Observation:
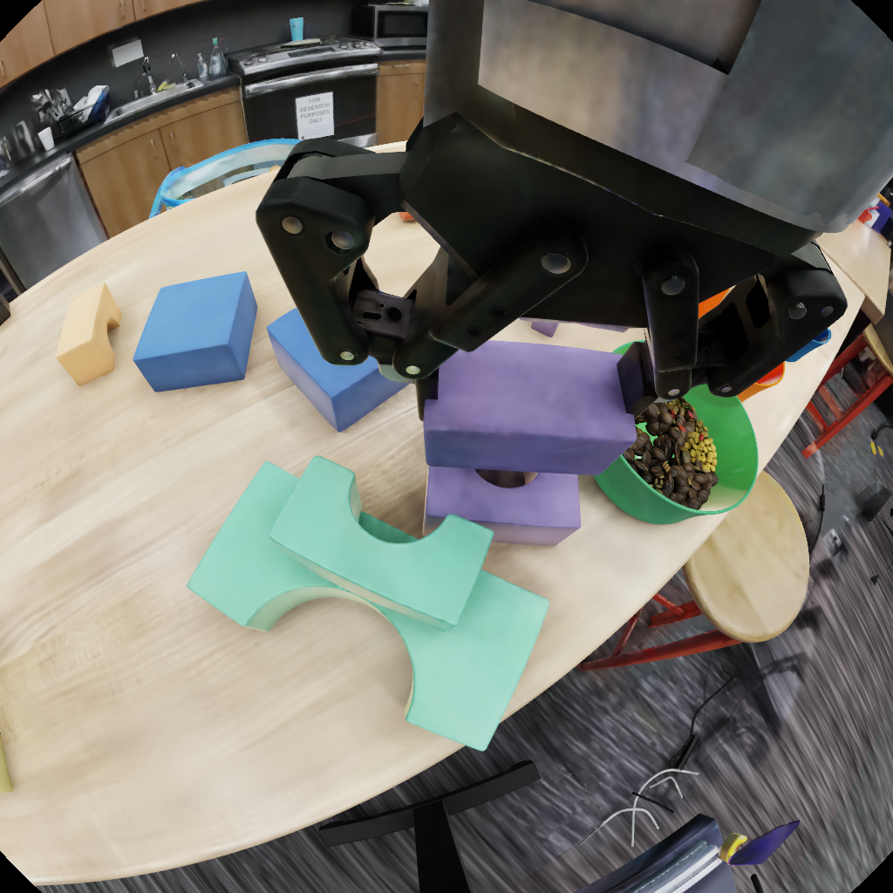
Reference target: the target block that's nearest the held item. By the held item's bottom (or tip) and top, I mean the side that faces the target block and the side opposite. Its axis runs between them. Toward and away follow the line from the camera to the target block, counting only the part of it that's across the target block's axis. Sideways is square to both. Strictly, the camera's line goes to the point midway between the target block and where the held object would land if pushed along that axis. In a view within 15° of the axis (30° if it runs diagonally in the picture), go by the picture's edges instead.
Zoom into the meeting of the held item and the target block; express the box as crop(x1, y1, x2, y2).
crop(370, 240, 710, 580)
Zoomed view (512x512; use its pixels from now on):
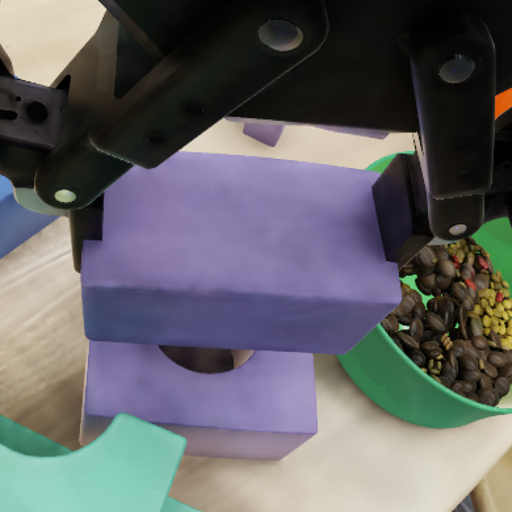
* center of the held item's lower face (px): (220, 286)
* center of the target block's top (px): (206, 319)
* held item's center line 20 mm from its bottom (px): (235, 254)
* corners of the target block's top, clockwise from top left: (101, 214), (303, 240), (320, 435), (81, 417)
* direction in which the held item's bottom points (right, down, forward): [-0.04, 0.39, 0.92]
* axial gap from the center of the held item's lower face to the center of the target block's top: 29.9 mm
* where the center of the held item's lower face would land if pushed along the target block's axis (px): (199, 332)

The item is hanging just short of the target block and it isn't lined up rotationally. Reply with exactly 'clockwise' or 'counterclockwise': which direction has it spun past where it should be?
counterclockwise

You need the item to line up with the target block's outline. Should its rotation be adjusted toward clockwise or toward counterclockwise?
It should be adjusted toward clockwise.

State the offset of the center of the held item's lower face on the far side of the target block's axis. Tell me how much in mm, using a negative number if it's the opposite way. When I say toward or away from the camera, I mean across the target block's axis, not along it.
-6.0

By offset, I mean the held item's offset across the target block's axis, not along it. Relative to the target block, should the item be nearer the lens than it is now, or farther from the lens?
Farther

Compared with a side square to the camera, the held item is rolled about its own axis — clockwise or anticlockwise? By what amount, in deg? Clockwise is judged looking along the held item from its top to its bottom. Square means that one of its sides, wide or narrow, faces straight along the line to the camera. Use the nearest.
anticlockwise, 23 degrees

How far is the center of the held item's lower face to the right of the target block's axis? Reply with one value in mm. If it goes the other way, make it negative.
-0.2

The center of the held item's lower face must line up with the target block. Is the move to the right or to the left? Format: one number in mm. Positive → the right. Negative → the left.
0.2

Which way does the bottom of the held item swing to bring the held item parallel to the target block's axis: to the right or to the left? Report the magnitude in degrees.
0 degrees

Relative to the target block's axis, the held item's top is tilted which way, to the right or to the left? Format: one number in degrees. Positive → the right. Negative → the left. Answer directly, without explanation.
0

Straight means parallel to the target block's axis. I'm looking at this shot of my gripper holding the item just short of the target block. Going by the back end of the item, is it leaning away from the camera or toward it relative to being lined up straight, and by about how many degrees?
Toward the camera, 6°

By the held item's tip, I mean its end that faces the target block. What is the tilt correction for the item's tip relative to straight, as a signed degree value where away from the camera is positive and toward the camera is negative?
-6°
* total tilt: 6 degrees
